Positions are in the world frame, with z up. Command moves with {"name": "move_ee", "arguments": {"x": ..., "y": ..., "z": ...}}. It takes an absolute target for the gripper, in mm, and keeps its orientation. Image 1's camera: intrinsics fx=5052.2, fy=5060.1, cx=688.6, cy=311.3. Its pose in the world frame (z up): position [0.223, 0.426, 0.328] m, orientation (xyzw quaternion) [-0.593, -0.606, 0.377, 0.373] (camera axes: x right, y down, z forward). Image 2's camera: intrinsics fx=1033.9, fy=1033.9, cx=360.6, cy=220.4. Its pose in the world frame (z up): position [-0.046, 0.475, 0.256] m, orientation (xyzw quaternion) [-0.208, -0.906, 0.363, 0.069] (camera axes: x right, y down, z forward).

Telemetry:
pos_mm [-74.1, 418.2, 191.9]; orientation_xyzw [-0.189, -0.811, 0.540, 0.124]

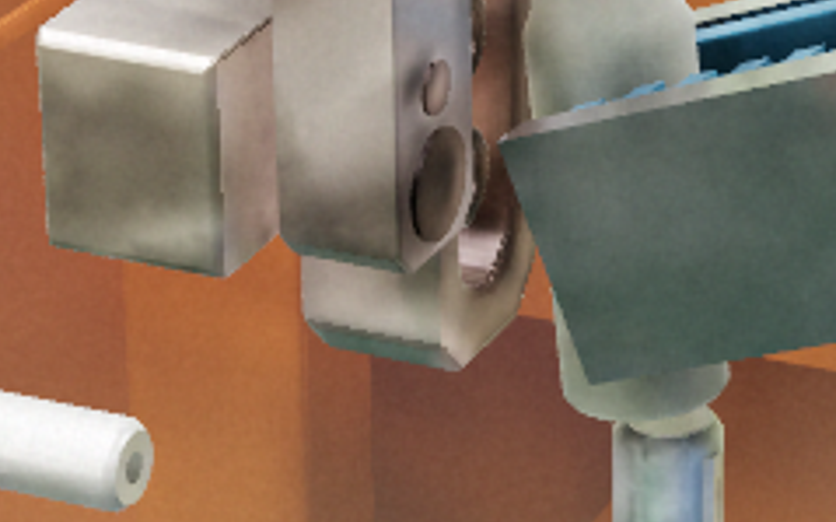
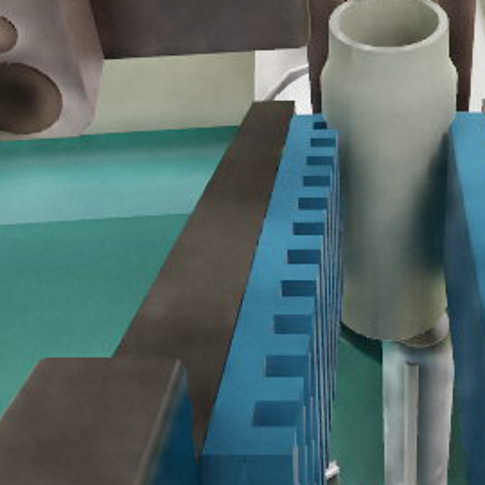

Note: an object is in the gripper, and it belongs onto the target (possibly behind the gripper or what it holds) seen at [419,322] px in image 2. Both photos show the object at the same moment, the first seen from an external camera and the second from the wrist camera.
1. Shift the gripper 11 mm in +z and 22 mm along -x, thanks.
{"name": "move_ee", "arguments": {"x": -96.1, "y": 418.2, "z": 202.9}}
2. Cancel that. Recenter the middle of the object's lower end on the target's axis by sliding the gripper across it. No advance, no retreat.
{"name": "move_ee", "arguments": {"x": -76.6, "y": 419.6, "z": 191.9}}
